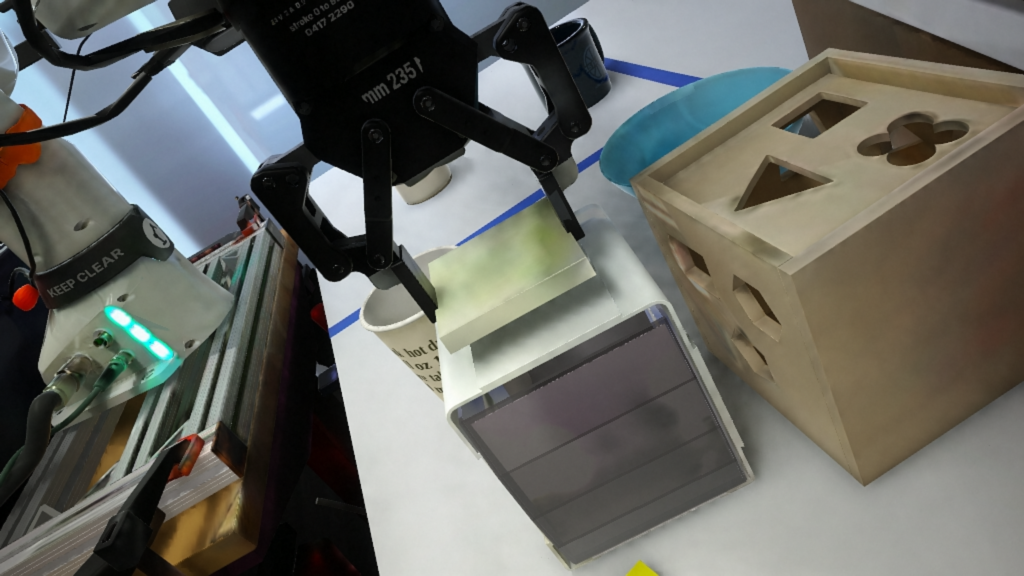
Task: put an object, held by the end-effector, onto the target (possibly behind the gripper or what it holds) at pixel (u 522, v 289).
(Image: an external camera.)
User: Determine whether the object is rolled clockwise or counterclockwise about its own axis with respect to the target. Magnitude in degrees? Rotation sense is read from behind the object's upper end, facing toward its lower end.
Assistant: 1° counterclockwise

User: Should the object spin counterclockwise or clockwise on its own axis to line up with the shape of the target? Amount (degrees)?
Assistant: 1° clockwise

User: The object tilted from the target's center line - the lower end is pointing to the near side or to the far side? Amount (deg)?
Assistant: 1° to the near side

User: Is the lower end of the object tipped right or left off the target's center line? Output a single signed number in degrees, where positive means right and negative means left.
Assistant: +1

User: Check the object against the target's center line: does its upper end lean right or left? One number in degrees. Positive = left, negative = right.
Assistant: +1

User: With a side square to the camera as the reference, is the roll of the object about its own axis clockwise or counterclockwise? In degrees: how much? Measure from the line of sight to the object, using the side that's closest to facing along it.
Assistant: 6° clockwise

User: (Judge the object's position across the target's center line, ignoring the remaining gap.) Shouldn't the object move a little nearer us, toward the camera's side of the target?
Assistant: No

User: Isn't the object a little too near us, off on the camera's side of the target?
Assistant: Yes

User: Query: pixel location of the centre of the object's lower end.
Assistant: (508, 276)

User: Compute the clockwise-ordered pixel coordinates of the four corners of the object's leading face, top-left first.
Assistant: (437, 278), (555, 209), (596, 274), (451, 357)

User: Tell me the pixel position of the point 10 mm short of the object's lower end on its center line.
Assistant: (498, 261)

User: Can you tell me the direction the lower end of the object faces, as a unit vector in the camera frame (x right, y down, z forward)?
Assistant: [0.48, 0.74, 0.48]

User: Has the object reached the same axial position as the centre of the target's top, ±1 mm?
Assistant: no

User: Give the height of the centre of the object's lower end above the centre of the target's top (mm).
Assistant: 15.7

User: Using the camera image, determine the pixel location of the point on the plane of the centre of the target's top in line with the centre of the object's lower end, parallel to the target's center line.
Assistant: (522, 299)

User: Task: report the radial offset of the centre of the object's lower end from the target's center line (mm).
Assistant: 9.4
